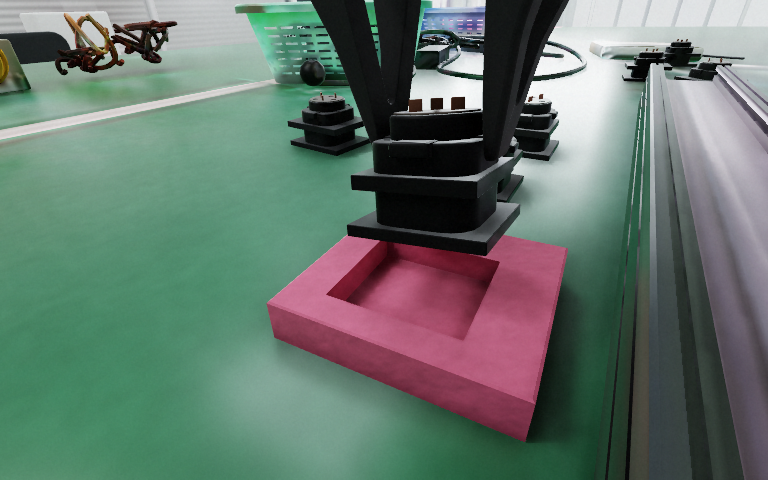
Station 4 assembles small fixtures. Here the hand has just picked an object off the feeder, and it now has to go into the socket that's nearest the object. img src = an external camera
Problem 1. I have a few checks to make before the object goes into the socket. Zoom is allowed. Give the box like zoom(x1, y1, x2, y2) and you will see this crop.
zoom(190, 30, 640, 480)
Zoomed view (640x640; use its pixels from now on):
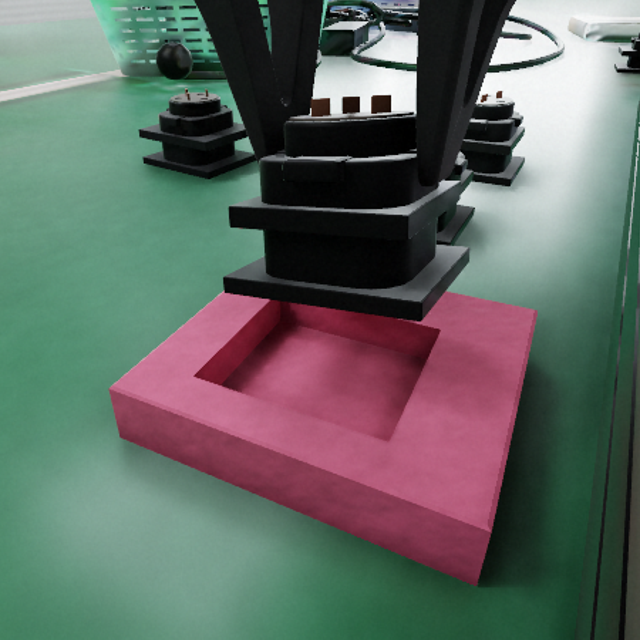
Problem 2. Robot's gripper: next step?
Swing the object's top 3 degrees to the right and 11 degrees nearer to the camera, pivoting on its leading end. Shift the object 6.0 mm to the left and 6.0 mm nearer to the camera. Then push it straight in.
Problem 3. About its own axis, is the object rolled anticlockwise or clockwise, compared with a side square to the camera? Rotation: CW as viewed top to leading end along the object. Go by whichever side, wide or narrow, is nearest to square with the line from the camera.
clockwise
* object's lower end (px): [352, 277]
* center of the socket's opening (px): [323, 351]
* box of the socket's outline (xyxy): [192, 290, 441, 442]
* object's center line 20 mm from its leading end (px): [351, 190]
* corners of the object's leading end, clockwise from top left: [223, 293], [307, 247], [469, 262], [421, 322]
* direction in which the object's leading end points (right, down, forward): [0.05, 0.94, 0.34]
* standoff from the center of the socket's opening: 17.4 mm
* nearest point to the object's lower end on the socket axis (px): [325, 289]
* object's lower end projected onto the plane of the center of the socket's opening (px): [348, 338]
